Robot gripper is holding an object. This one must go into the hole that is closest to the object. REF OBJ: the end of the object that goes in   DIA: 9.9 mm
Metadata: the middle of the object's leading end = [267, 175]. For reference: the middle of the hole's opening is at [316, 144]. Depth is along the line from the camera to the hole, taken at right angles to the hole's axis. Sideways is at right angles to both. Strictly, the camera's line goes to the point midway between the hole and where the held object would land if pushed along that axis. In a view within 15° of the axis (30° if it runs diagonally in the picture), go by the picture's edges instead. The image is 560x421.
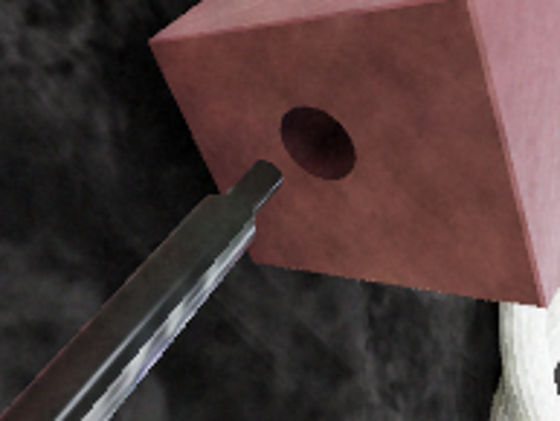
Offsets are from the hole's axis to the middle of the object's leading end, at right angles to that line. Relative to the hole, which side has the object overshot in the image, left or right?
Left
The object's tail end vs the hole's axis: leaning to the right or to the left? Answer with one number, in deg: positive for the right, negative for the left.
2
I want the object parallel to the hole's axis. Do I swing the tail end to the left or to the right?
left
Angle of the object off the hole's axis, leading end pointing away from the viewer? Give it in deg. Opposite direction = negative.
7
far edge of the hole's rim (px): [297, 164]
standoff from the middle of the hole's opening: 13.1 mm
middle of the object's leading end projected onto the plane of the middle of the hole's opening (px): [308, 132]
